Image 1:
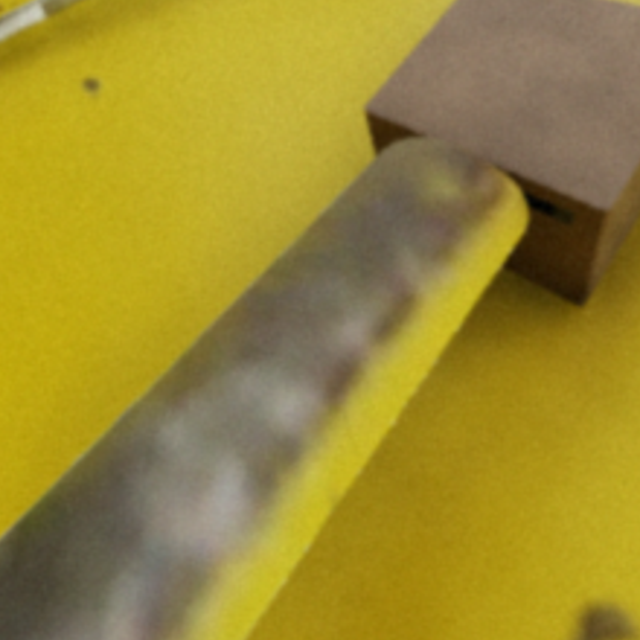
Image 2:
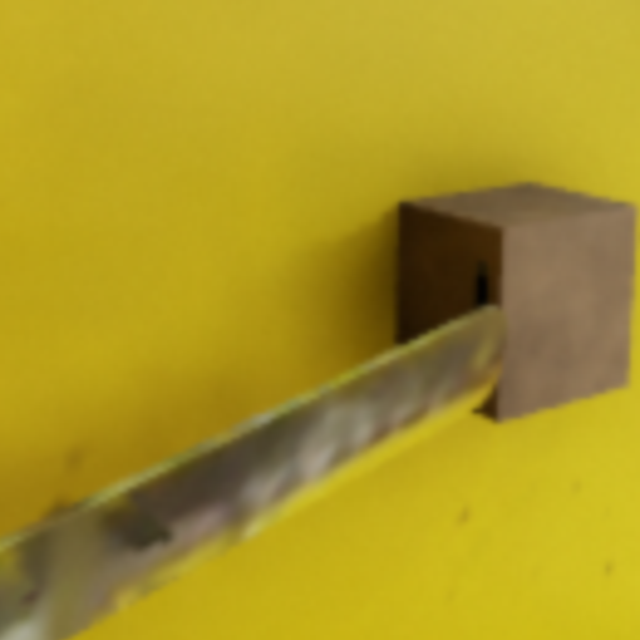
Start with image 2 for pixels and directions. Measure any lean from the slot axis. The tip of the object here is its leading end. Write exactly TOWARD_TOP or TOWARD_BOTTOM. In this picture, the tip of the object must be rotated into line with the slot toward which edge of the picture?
TOWARD_BOTTOM

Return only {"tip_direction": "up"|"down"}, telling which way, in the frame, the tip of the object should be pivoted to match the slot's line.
{"tip_direction": "down"}

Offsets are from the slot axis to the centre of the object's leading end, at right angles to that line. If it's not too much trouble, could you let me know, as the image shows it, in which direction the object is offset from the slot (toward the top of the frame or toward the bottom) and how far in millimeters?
Toward the bottom of the frame, 3 mm

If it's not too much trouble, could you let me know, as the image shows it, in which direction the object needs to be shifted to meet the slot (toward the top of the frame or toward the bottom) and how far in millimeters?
Toward the top of the frame, 3 mm

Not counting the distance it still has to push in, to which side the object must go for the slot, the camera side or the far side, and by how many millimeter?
To the far side, 6 mm.

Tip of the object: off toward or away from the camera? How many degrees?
Away, 13°

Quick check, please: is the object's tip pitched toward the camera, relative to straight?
No

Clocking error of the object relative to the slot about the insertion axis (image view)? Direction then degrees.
CW 11 deg

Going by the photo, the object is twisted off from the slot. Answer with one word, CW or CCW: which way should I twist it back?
CCW

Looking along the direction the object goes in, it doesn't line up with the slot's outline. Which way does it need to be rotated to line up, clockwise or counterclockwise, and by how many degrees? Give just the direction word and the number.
counterclockwise 11
